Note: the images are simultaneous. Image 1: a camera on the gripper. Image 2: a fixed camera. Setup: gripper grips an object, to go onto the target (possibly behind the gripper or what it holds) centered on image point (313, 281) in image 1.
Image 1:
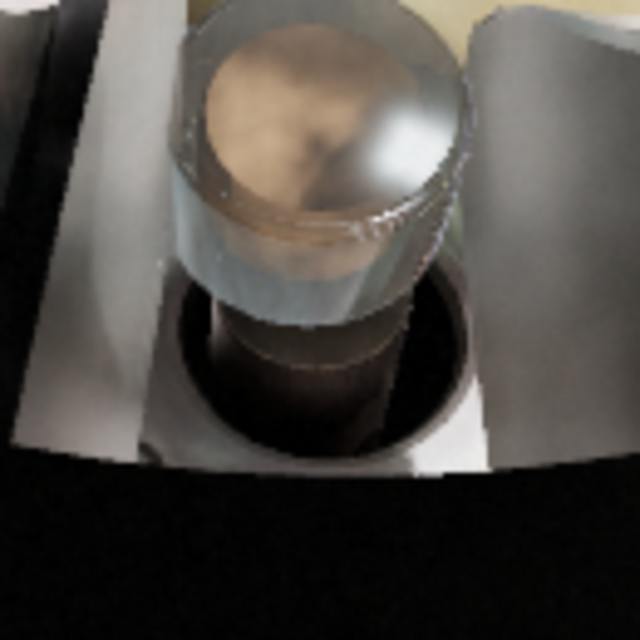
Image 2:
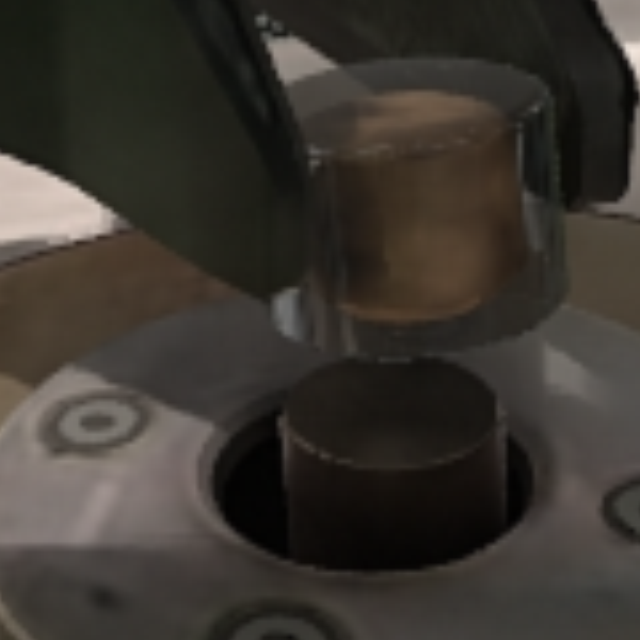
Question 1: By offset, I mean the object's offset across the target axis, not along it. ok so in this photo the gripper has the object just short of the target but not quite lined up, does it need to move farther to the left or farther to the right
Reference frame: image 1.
farther to the right
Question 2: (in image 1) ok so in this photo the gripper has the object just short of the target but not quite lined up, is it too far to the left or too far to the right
too far to the left
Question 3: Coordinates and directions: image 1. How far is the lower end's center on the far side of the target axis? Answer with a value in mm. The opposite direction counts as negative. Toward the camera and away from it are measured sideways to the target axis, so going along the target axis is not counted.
2
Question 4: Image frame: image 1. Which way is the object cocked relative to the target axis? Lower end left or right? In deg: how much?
1 degree left
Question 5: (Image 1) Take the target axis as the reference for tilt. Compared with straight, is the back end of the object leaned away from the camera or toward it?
Toward the camera
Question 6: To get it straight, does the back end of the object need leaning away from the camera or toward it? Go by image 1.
Away from the camera
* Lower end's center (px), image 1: (303, 199)
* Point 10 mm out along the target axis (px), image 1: (321, 224)
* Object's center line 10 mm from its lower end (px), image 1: (312, 142)
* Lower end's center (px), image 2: (414, 295)
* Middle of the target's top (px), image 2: (389, 404)
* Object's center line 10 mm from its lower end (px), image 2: (400, 179)
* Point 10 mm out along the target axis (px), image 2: (383, 295)
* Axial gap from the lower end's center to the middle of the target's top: 10 mm
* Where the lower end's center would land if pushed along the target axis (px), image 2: (420, 410)
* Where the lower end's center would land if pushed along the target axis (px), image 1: (297, 259)
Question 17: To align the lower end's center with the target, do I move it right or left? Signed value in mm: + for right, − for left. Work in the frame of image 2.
-3
